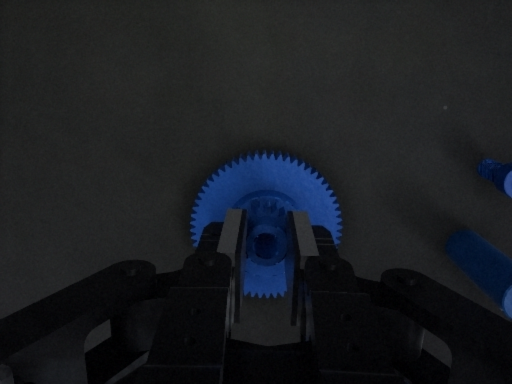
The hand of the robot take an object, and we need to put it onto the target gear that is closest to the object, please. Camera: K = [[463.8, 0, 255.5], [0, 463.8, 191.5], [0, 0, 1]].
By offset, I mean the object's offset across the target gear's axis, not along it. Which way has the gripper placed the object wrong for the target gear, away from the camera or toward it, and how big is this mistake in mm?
Toward the camera, 4.5 mm.

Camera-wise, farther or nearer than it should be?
Nearer

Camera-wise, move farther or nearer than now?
Farther
